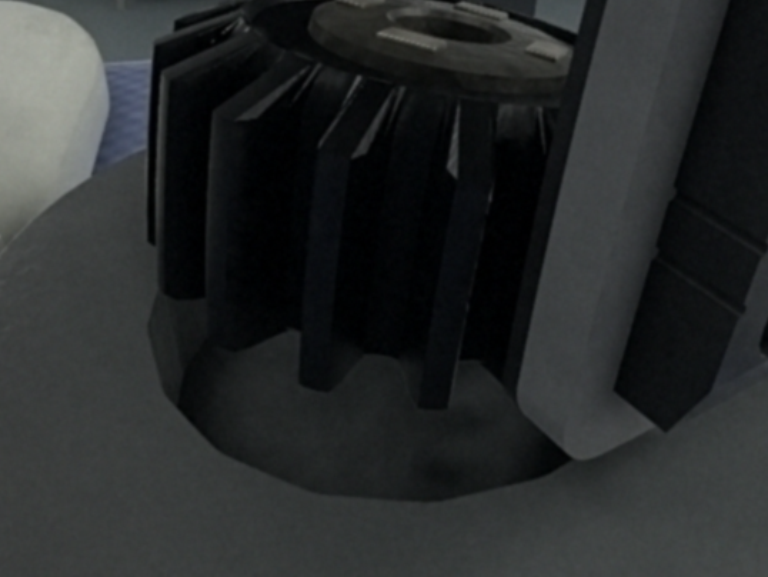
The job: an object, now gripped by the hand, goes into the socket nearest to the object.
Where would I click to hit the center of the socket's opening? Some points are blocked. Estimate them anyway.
(406, 292)
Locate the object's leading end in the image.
(407, 245)
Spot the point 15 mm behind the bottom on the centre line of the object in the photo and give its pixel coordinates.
(433, 103)
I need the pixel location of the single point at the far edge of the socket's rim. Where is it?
(409, 168)
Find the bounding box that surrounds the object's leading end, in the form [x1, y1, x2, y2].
[147, 144, 654, 418]
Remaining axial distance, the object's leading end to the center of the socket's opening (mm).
5 mm
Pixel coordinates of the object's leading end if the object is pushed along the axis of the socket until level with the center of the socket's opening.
(406, 288)
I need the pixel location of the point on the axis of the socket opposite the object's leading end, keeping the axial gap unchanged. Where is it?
(406, 249)
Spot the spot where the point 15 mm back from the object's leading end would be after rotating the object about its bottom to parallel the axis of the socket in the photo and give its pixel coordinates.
(412, 106)
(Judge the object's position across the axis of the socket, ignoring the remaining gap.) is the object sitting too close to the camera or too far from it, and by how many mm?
too far from the camera, 1 mm
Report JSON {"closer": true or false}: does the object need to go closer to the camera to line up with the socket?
{"closer": true}
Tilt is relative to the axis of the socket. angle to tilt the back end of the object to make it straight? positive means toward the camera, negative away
+5°
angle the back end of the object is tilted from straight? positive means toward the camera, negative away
-5°
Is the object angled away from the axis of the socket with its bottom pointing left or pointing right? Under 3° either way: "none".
left
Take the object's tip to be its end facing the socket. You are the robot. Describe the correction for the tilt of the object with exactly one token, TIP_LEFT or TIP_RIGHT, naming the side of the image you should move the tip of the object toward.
TIP_RIGHT
